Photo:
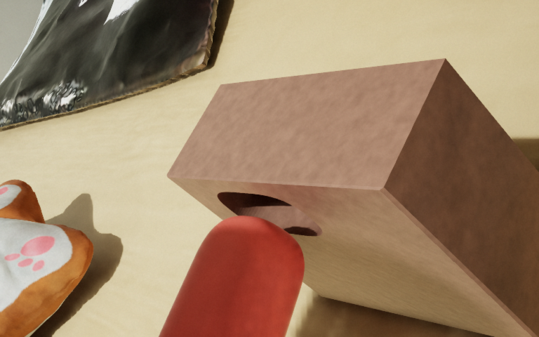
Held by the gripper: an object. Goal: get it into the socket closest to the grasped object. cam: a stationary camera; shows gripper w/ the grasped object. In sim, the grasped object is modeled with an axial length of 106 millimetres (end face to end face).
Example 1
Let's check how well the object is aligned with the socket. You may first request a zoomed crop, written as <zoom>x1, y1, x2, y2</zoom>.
<zoom>150, 97, 390, 337</zoom>
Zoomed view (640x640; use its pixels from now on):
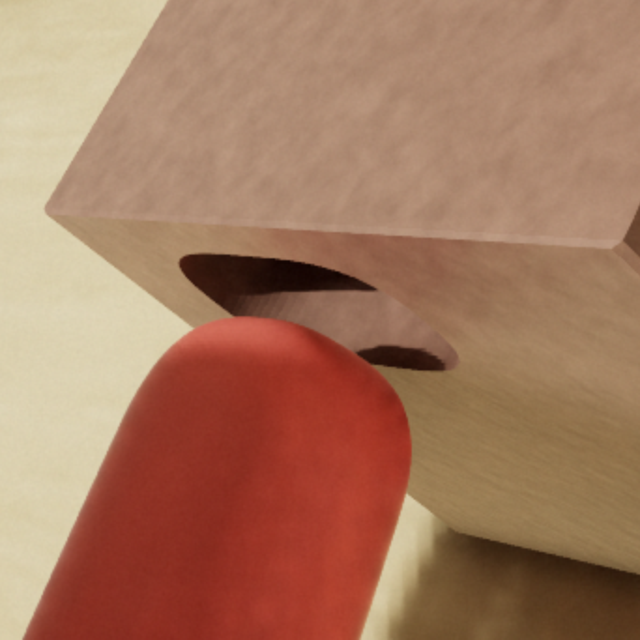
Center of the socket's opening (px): (313, 312)
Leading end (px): (308, 334)
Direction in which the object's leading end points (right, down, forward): [0.36, -0.89, 0.27]
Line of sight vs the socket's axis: 74 degrees
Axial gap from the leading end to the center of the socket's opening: 2.9 mm
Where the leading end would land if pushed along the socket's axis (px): (320, 310)

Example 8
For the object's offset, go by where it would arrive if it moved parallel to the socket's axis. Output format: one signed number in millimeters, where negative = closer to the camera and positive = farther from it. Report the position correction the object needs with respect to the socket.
1.9

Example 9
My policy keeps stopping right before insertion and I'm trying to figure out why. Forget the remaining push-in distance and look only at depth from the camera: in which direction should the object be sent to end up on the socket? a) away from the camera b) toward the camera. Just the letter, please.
a

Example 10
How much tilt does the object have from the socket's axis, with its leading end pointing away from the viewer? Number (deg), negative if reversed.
-4

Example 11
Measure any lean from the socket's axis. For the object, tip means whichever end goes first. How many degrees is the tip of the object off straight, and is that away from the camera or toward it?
4°, toward the camera

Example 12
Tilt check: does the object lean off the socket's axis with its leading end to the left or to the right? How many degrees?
6 degrees left

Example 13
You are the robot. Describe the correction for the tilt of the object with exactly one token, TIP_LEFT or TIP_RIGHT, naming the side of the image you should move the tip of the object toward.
TIP_RIGHT
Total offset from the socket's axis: 2.0 mm
